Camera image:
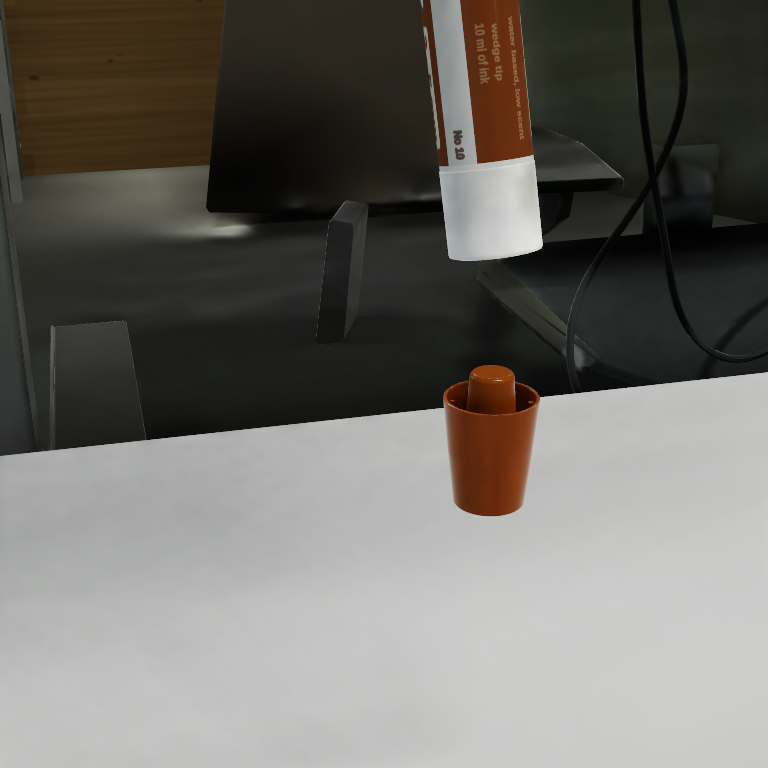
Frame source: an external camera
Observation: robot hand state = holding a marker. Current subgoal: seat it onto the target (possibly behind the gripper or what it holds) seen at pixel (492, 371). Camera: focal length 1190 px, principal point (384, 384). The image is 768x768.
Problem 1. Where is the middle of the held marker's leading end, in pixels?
(495, 252)

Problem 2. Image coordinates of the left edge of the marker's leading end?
(448, 257)

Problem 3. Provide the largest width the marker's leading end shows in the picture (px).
94 px

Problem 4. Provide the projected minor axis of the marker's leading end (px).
13 px

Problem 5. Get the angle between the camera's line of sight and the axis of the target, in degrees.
69°

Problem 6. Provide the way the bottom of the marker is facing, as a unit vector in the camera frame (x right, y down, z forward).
[0.13, 0.96, 0.23]

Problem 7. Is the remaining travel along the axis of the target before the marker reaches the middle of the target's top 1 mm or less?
no

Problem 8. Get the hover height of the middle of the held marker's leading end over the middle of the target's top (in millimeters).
24 mm

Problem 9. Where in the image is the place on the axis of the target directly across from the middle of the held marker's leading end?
(495, 252)

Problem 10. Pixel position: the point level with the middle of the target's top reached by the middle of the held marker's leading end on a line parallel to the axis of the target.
(492, 371)

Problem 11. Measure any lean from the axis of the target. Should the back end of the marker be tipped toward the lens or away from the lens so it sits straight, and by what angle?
Toward the lens, 8°

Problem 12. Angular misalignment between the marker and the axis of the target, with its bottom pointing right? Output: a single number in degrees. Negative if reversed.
7

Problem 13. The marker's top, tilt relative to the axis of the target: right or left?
left

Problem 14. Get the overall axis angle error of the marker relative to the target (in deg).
11°
